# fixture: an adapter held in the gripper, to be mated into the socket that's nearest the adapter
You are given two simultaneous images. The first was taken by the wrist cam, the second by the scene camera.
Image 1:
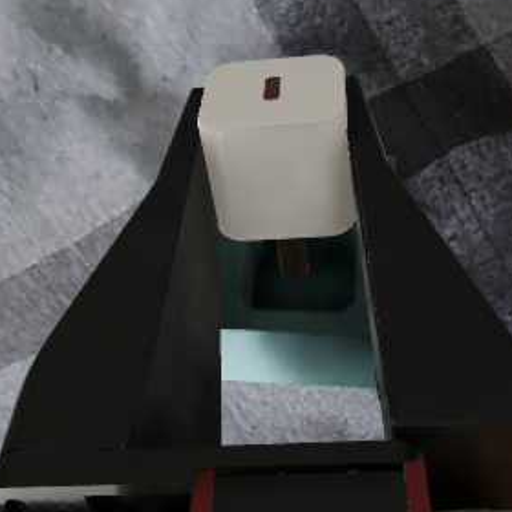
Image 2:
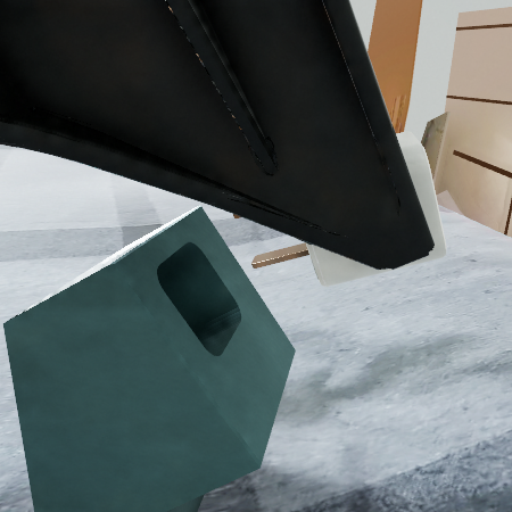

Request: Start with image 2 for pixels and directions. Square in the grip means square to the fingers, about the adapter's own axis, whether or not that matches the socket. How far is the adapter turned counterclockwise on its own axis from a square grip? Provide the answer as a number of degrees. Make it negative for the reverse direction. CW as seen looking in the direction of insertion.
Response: -1
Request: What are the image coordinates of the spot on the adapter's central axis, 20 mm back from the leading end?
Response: [326, 217]
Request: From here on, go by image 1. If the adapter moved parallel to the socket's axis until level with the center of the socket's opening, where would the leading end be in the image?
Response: [302, 293]
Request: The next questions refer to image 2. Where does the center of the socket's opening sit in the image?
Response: [203, 296]
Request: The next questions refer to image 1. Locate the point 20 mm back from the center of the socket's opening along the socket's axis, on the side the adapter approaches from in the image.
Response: [291, 218]
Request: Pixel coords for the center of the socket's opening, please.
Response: [299, 265]
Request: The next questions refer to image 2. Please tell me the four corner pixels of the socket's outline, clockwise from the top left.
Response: [150, 272], [193, 237], [244, 314], [216, 364]
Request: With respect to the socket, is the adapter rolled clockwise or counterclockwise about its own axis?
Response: Counterclockwise
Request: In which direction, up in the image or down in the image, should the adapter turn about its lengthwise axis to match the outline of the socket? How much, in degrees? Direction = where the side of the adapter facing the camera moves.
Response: 4° up
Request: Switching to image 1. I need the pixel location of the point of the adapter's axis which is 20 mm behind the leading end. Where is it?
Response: [286, 185]
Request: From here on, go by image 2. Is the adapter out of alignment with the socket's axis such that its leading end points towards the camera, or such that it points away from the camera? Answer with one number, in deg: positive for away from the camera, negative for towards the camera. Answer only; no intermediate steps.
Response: -4
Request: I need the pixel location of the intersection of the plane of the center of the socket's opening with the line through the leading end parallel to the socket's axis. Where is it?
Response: [183, 271]
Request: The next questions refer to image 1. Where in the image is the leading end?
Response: [296, 254]
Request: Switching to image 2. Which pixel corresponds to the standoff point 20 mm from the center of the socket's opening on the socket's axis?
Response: [272, 259]
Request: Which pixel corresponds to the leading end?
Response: [244, 238]
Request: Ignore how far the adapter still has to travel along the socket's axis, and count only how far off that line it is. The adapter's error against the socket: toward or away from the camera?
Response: Toward
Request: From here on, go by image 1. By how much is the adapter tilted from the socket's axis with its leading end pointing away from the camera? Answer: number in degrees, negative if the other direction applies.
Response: -14
